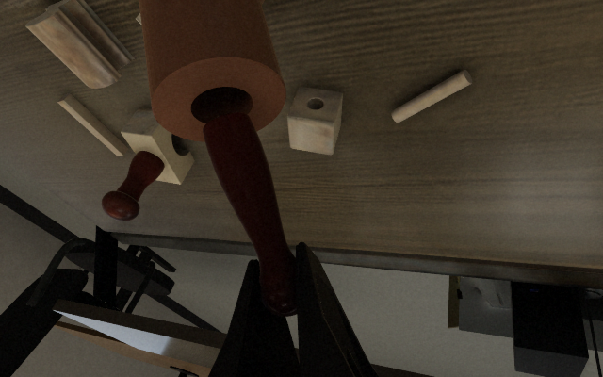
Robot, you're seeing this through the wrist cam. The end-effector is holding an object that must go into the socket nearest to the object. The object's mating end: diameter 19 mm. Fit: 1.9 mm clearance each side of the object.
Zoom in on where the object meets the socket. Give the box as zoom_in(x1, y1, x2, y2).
zoom_in(70, 0, 360, 290)
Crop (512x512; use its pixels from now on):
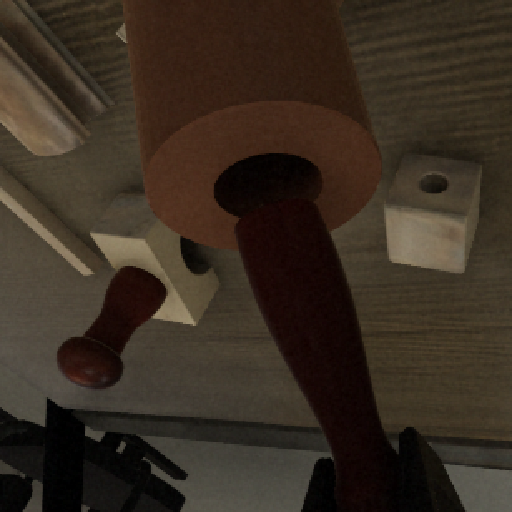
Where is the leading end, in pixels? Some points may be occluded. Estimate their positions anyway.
[275, 216]
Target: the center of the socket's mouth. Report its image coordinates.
[269, 189]
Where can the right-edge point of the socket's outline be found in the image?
[323, 180]
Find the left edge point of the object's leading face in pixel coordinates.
[233, 229]
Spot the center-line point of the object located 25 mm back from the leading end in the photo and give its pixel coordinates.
[315, 329]
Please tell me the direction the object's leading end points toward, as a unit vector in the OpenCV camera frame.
[-0.35, -0.93, 0.13]
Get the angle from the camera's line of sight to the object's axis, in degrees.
69°
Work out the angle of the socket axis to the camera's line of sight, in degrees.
54°
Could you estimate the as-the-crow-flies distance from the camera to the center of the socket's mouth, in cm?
14.0 cm
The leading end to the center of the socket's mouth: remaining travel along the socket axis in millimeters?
6.8 mm
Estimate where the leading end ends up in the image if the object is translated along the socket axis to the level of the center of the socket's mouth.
[269, 190]
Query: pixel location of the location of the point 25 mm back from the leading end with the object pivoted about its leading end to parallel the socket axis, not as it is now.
[297, 325]
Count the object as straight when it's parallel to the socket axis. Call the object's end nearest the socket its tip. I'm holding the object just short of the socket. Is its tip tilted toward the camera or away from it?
Toward the camera.
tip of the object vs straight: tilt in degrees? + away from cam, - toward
-13°
